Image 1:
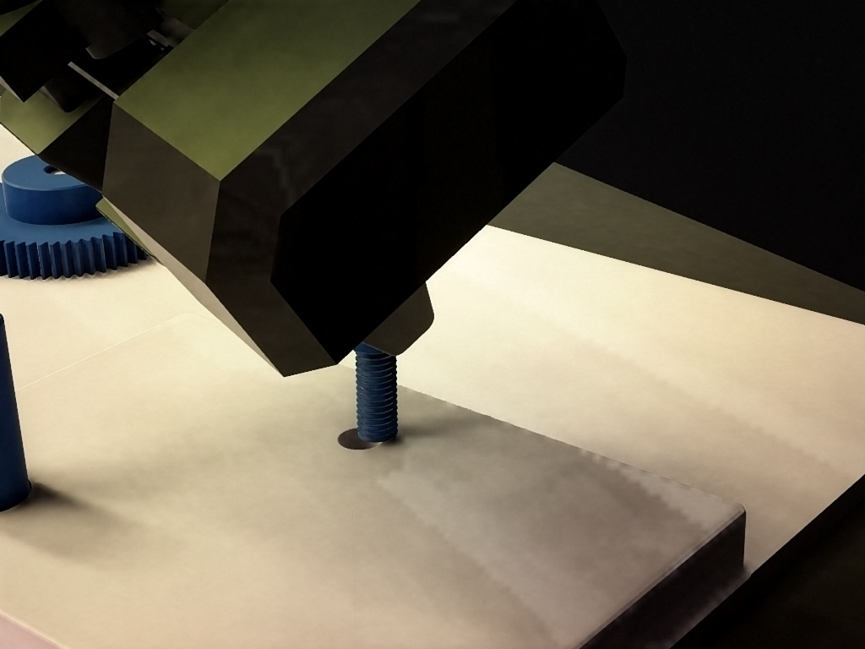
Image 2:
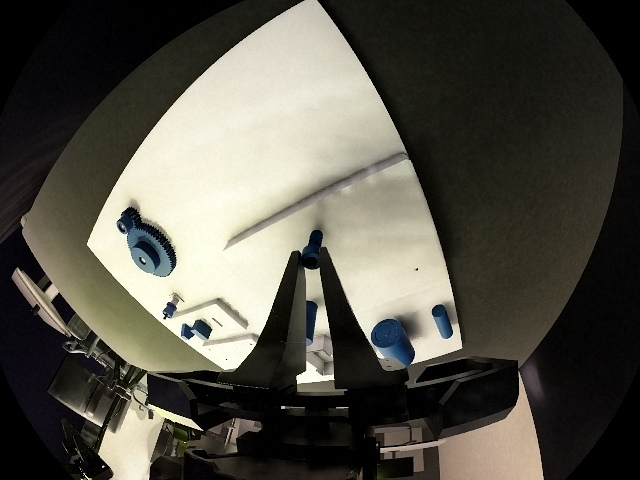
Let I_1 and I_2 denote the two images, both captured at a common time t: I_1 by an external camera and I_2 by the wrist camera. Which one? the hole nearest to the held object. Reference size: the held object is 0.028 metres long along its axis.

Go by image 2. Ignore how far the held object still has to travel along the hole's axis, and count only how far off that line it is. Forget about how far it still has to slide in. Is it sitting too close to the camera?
Yes

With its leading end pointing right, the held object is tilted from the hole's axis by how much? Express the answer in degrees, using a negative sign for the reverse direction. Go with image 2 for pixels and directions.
1

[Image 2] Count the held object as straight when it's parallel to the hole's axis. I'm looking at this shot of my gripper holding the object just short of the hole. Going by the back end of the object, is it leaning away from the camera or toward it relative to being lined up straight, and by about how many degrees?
Toward the camera, 2°

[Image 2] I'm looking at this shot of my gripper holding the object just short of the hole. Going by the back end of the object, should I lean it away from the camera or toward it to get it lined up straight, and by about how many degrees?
Away from the camera, 2°
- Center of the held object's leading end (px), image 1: [377, 433]
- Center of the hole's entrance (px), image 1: [360, 438]
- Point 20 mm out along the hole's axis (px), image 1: [355, 347]
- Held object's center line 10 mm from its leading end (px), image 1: [376, 388]
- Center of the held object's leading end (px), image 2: [316, 234]
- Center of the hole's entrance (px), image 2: [316, 238]
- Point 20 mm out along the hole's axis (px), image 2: [312, 257]
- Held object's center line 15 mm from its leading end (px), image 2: [314, 247]
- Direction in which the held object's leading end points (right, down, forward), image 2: [0.10, -0.54, 0.83]
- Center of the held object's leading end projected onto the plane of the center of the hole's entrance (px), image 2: [317, 234]
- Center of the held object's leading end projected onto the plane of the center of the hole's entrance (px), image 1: [377, 436]
